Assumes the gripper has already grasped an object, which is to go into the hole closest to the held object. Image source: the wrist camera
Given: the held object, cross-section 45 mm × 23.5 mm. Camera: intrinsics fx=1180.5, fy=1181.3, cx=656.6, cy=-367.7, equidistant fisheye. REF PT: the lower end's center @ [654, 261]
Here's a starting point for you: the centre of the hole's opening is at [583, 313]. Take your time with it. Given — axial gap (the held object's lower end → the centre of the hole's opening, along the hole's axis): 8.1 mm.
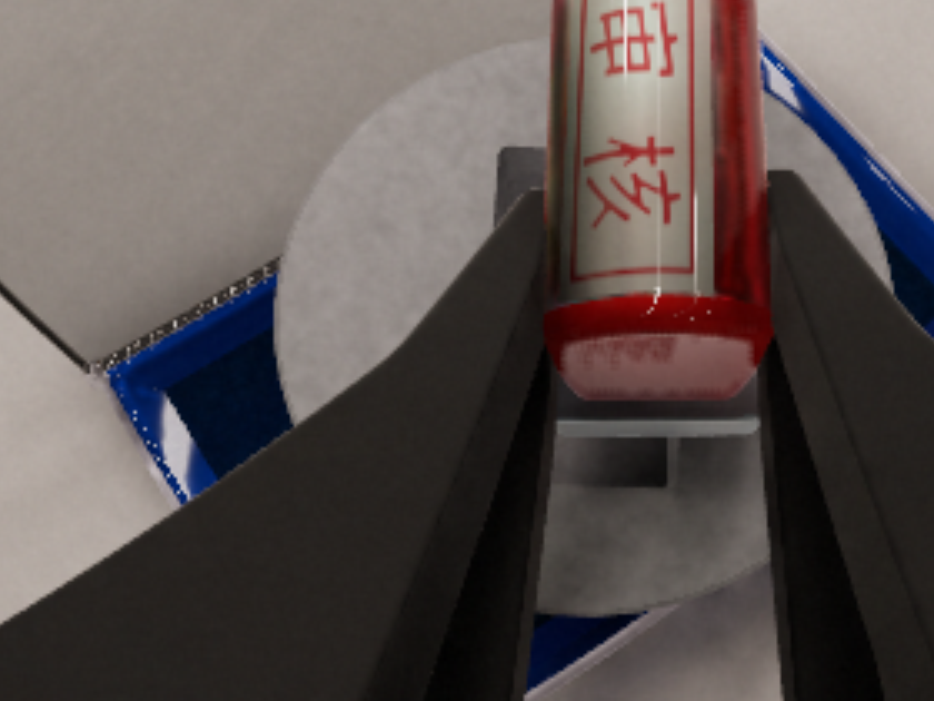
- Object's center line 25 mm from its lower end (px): [655, 203]
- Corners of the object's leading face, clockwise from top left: [562, 97], [742, 96], [758, 434], [554, 436]
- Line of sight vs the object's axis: 14.4°
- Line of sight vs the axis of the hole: 9.7°
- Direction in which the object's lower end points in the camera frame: [-0.01, 0.71, 0.71]
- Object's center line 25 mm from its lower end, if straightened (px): [662, 212]
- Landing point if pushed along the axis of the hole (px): [652, 273]

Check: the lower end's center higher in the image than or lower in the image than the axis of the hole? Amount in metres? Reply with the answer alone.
0.006 m higher

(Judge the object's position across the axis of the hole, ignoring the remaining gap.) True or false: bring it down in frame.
True

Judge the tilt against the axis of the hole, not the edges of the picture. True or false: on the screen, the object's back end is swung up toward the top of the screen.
True

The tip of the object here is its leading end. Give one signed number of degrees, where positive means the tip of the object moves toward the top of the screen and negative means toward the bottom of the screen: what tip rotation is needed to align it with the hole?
2.2

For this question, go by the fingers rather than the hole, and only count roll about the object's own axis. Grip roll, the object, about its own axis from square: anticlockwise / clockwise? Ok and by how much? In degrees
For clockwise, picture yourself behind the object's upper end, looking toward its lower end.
1.5° anticlockwise

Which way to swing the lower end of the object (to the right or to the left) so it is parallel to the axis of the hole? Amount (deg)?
1.8° left

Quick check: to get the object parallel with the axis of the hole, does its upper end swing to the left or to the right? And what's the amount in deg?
1.8° right
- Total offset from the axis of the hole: 0.010 m
